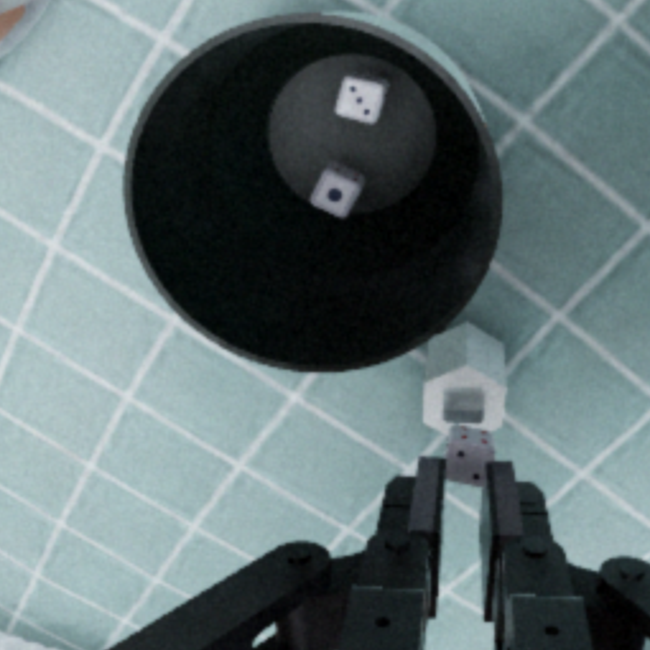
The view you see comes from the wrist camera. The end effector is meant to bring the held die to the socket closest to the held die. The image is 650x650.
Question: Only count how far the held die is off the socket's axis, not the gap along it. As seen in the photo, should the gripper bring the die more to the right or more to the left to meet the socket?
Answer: It should bring it more to the left.
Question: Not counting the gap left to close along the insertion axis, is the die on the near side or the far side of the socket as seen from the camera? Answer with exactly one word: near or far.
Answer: near
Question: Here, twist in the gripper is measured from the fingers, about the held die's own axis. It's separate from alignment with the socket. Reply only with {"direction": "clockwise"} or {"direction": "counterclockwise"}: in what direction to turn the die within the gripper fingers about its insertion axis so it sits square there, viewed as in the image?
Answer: {"direction": "counterclockwise"}
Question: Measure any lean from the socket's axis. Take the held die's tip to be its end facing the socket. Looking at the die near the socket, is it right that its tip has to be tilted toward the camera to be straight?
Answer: Yes
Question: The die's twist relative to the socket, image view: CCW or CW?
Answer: CW
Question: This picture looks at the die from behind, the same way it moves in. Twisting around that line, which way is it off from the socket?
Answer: Clockwise.
